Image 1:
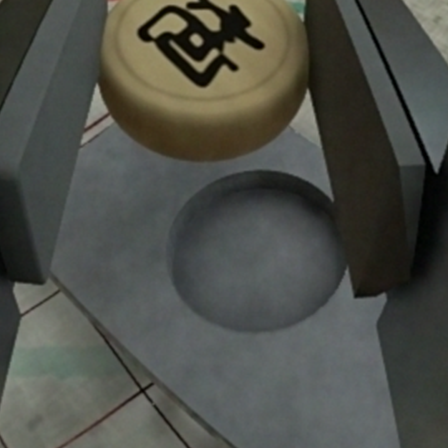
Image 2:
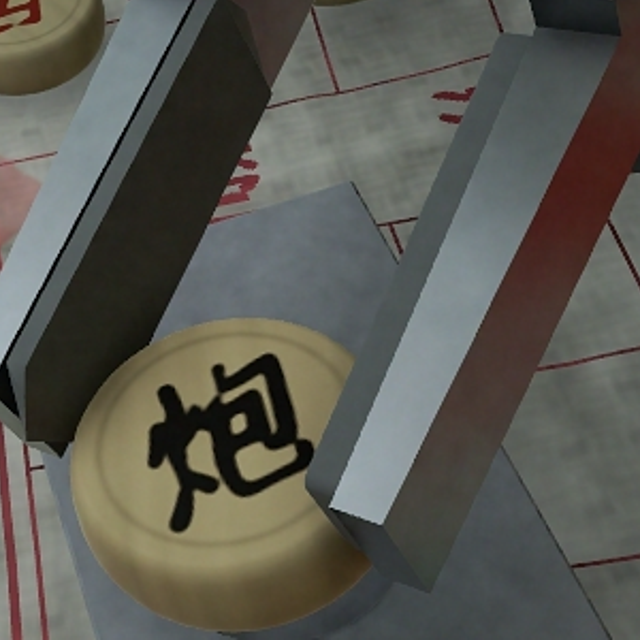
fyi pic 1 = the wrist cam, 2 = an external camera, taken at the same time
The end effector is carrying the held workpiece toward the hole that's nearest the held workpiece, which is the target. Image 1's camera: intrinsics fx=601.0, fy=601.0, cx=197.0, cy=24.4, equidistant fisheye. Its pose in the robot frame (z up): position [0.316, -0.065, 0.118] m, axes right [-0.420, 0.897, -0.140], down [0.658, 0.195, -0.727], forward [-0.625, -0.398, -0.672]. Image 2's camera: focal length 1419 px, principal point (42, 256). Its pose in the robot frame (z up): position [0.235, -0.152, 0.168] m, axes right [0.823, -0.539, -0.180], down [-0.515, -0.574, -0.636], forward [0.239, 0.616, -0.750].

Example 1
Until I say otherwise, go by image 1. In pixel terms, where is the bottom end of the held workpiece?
(202, 87)

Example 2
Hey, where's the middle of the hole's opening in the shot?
(256, 246)

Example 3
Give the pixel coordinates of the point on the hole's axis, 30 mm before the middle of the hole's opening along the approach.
(241, 138)

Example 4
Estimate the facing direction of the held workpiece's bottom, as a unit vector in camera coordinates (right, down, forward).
[-0.01, 0.72, 0.69]

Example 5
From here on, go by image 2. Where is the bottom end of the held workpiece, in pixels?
(247, 505)

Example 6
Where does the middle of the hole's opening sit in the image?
(271, 515)

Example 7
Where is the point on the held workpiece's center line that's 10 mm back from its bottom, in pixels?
(224, 438)

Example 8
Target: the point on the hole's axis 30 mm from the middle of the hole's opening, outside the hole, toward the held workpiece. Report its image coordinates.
(252, 355)

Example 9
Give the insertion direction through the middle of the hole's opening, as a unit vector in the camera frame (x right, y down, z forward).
[0.18, 0.64, 0.75]

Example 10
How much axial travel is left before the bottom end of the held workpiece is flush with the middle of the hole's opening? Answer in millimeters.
25.8 mm

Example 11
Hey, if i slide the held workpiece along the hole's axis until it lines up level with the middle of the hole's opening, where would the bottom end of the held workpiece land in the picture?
(265, 630)

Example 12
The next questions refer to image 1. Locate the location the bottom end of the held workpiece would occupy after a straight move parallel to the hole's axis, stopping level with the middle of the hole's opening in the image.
(222, 184)

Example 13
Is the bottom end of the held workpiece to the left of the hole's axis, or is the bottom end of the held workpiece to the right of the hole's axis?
Left

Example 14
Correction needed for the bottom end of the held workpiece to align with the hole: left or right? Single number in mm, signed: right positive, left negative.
3.8

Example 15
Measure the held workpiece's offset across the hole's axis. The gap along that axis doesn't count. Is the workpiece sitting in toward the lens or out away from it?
out

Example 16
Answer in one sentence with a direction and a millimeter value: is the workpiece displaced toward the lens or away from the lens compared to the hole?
It is displaced 12.9 mm away from the lens.

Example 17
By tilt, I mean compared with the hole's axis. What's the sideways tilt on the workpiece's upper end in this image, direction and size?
Right, 8°

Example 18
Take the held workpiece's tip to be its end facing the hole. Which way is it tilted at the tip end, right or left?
left

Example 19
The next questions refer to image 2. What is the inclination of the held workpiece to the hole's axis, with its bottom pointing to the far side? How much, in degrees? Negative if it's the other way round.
-5

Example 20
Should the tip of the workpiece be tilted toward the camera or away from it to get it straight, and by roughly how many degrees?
Away from the camera, 5°

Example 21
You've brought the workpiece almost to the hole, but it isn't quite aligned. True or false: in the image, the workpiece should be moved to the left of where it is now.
False
